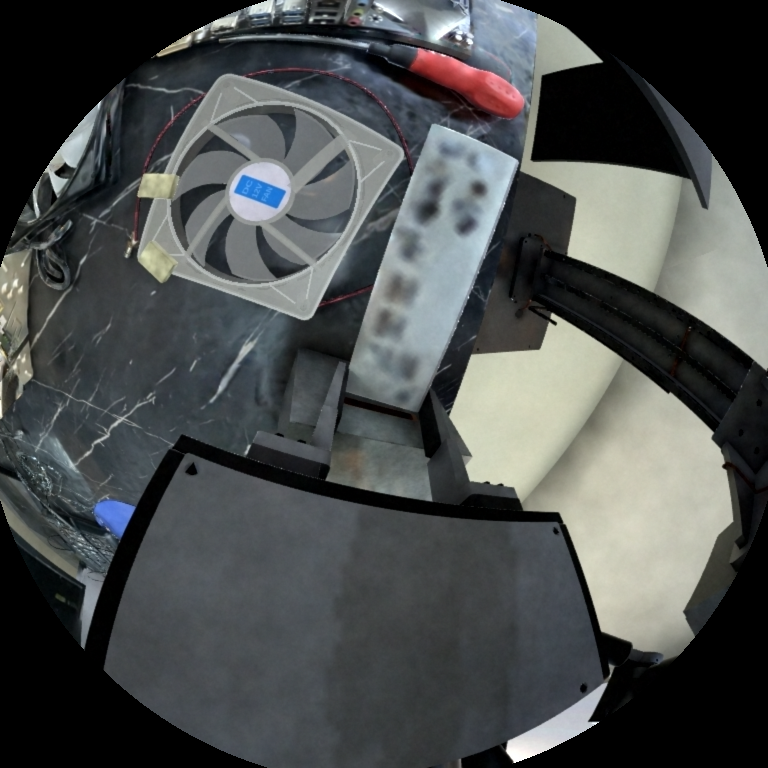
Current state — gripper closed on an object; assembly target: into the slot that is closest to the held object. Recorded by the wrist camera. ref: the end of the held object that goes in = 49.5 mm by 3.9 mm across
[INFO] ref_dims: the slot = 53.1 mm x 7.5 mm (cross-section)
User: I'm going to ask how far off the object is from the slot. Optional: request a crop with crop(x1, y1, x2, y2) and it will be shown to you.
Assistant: crop(270, 180, 610, 520)
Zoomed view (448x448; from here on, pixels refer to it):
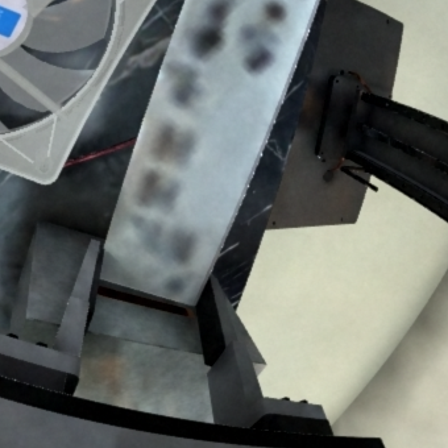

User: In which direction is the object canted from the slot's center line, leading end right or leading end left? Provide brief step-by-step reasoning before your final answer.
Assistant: Leading end at (146, 292)
50 mm back along its center line: (183, 191)
If it were straight, that would be at (196, 197)
The difference has a component of 13.9 px left
At about 2.42 px/mm, that's 13.9 / 2.42 = 5.7 mm
Its rear end leans asin(5.7 / 50) = 7° that way, so its leading end points right
=> Right

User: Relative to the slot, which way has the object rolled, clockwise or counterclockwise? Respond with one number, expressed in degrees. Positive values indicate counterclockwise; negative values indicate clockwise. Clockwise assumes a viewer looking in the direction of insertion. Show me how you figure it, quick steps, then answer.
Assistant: Across its leading end, its midline runs from (95, 276) to (195, 306)
Matched to the slot, that would run from (94, 283) to (192, 299)
So it's rolled about 15° clockwise
=> -15

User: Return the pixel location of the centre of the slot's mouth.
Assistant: (141, 301)

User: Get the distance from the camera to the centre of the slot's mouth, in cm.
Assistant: 17.4 cm

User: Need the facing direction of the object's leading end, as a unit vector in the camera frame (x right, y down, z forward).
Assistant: [-0.32, 0.86, 0.41]

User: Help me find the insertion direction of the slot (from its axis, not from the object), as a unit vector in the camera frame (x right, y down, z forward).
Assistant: [-0.42, 0.80, 0.42]

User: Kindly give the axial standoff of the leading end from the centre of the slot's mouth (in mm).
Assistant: 6.7 mm

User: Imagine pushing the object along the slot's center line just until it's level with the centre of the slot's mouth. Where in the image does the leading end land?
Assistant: (140, 302)

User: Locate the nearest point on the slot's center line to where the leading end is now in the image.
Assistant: (146, 290)

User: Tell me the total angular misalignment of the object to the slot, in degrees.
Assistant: 7 degrees
